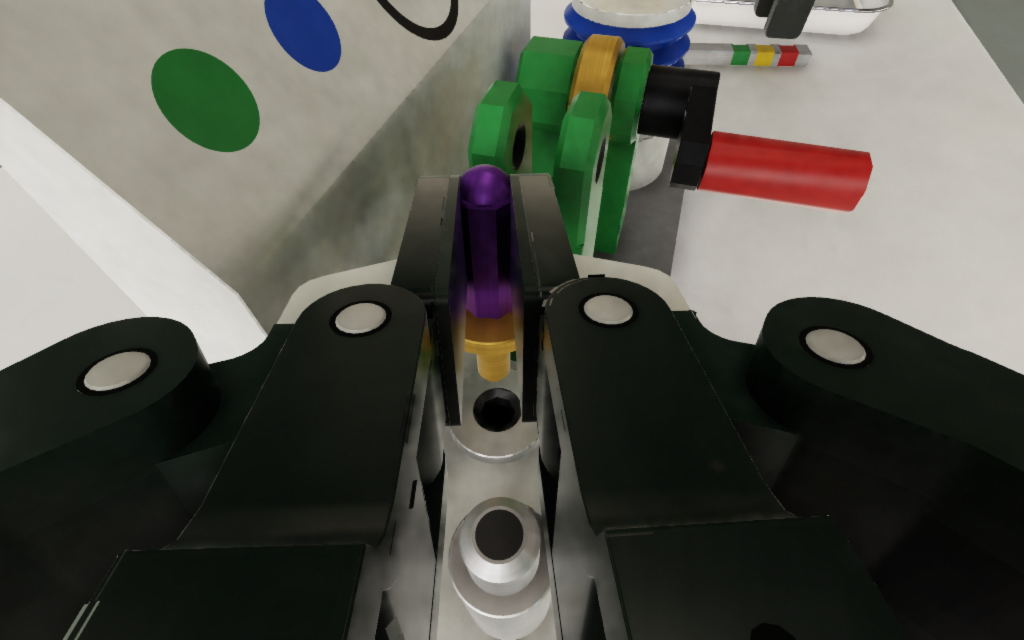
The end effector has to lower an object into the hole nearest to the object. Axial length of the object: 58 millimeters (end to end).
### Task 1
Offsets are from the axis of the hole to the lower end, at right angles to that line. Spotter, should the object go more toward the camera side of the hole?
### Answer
Yes

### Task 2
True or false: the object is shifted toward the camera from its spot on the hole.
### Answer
False

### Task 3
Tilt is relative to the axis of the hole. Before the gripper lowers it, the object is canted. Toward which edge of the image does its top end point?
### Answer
Right

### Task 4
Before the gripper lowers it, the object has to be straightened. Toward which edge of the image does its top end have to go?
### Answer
Left

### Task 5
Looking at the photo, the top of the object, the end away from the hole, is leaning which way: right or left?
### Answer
right

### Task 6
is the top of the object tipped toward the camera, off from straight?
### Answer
no
